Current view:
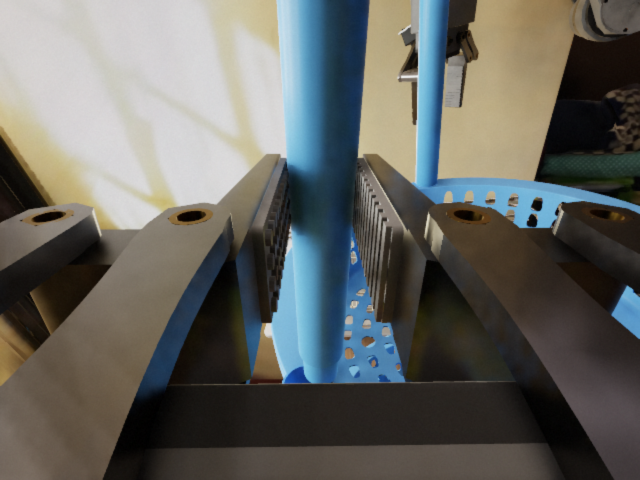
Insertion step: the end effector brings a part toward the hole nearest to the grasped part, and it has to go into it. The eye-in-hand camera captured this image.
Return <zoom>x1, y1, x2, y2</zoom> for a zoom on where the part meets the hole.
<zoom>250, 300, 390, 440</zoom>
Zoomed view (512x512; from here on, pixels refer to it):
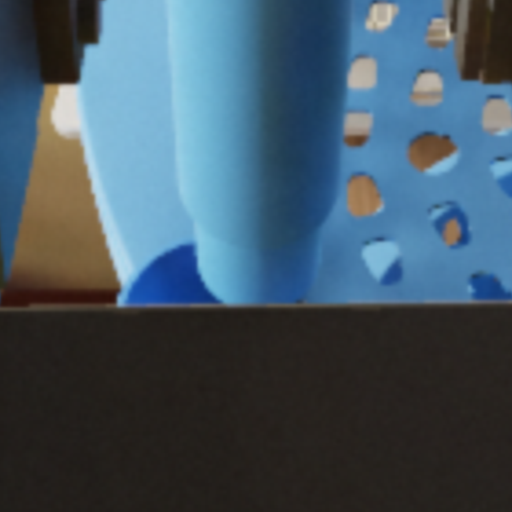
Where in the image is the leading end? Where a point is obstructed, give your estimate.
(258, 257)
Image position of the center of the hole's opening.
(194, 305)
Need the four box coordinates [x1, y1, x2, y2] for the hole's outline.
[125, 243, 264, 373]
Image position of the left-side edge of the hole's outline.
(126, 327)
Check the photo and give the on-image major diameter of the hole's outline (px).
144 px
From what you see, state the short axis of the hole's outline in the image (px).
124 px
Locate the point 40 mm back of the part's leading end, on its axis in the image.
(260, 65)
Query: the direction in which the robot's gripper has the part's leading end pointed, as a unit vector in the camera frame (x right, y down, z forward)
[0.00, 0.81, 0.59]
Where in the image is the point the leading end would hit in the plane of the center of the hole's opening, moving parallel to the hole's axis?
(262, 271)
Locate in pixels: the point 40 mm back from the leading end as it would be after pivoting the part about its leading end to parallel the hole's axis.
(212, 58)
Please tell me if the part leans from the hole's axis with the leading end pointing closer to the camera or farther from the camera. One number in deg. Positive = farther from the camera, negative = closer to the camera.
4
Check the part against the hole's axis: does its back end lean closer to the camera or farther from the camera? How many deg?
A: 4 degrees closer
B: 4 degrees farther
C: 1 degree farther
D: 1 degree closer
A
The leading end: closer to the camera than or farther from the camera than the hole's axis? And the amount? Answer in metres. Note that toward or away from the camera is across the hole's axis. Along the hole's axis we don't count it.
farther, 0.0019 m
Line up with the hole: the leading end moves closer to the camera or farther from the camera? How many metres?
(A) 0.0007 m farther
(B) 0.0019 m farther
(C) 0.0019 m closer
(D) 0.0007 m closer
C
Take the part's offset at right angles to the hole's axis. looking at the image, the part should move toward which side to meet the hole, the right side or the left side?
the left side
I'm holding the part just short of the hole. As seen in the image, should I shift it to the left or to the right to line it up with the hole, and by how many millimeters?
To the left, 10.3 mm
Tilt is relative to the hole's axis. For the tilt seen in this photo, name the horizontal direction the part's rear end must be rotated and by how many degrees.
Left, 7°
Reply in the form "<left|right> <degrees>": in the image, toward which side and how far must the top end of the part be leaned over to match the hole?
left 7
